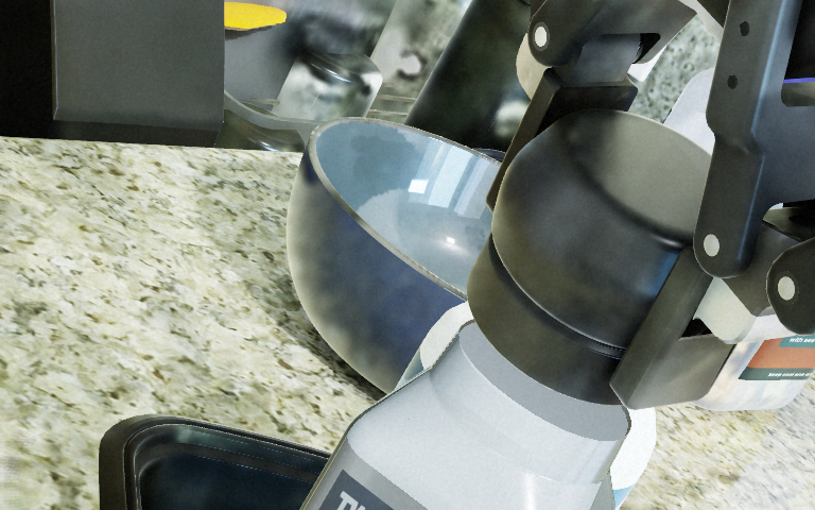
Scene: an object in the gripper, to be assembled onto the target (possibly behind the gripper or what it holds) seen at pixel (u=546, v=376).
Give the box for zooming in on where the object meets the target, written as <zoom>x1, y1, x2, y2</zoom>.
<zoom>325, 20, 815, 510</zoom>
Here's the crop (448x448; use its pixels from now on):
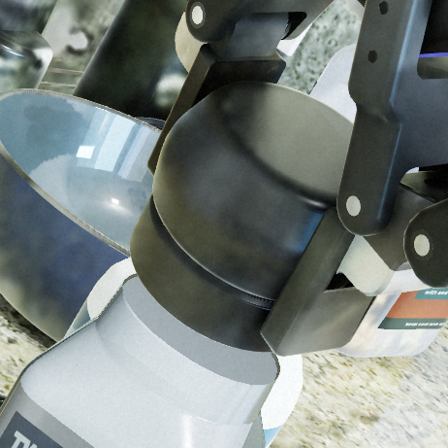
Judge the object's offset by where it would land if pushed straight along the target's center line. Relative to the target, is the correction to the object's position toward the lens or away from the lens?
Toward the lens
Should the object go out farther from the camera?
No
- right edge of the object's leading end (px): [311, 332]
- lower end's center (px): [222, 279]
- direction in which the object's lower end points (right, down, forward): [-0.36, 0.74, 0.57]
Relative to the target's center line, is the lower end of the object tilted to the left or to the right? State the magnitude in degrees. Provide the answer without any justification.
1 degree right
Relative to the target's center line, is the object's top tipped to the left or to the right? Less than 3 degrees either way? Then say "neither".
neither
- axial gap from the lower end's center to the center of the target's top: 10.2 mm
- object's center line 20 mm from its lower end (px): [259, 215]
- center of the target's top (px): [202, 326]
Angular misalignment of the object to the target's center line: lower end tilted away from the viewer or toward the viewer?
away
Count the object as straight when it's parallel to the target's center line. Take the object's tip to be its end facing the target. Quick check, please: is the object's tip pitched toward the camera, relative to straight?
No
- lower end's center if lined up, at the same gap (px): [224, 290]
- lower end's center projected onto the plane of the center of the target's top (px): [200, 314]
